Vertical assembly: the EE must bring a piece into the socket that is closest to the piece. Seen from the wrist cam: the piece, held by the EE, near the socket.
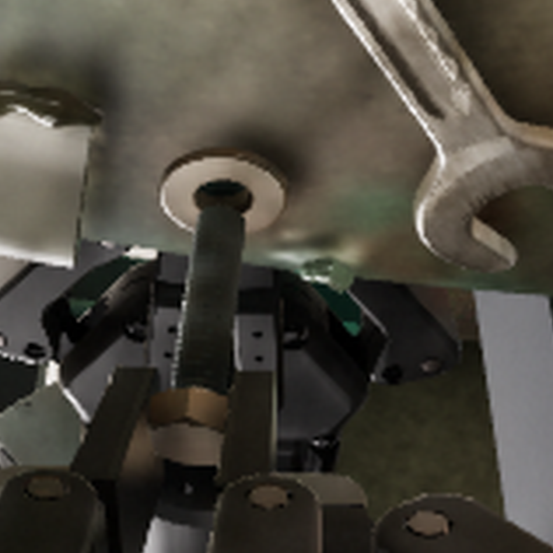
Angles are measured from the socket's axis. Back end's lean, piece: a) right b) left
b

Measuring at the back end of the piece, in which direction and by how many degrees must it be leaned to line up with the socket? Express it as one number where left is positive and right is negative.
-3.5°

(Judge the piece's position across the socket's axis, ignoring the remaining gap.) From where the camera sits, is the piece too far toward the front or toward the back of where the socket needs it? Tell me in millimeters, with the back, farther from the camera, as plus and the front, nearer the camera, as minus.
+1.5 mm

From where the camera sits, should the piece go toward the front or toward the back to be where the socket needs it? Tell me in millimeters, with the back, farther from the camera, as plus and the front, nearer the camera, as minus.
-1.5 mm

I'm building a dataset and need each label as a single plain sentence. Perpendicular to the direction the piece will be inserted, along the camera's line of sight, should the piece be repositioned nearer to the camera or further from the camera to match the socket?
It should be repositioned nearer to the camera.
